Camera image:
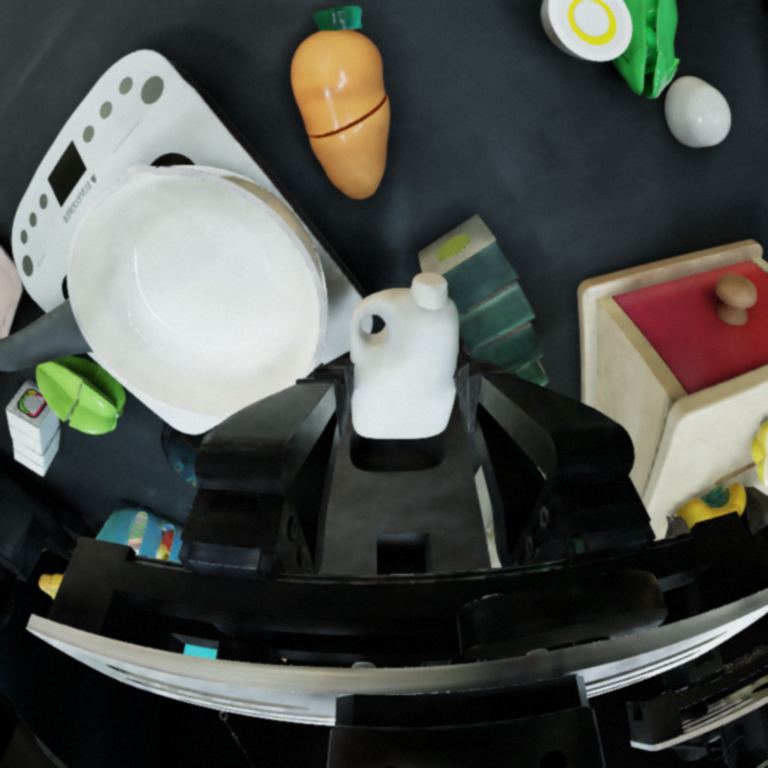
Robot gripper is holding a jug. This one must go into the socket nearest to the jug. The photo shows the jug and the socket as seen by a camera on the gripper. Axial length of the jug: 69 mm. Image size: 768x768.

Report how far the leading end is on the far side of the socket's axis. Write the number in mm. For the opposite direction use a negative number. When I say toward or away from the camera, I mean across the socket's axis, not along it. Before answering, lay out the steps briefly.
Leading end at (399, 415), socket at (397, 445)
Gap along the axis ≈ 18.7 mm
Pushed straight in, it lands at (398, 443)
Its miss has a component of 2.8 px away from the camera
Scale that way ≈ 1.6 px/mm
Offset = 2.8 / 1.6 = 1.7 mm
=> 1.7
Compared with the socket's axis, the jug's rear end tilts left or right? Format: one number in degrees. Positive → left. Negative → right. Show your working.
Leading end at (399, 415)
50 mm back along its center line: (408, 323)
If it were straight, that would be at (405, 320)
The difference has a component of 2.8 px right
At about 2.76 px/mm, that's 2.8 / 2.76 = 1.0 mm
Its rear end leans asin(1.0 / 50) = 1° that way, so its leading end points left
=> -1
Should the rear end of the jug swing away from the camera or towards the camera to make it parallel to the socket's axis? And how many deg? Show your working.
If it were straight, the jug would be seen about 44° from end-on
It's seen about 42° from end-on
Its rear end leans 44 - 42 = 2° towards the camera, so its leading end points away from the camera
=> Away, 2°
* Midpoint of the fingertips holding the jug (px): (404, 360)
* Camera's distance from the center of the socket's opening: 19.0 cm
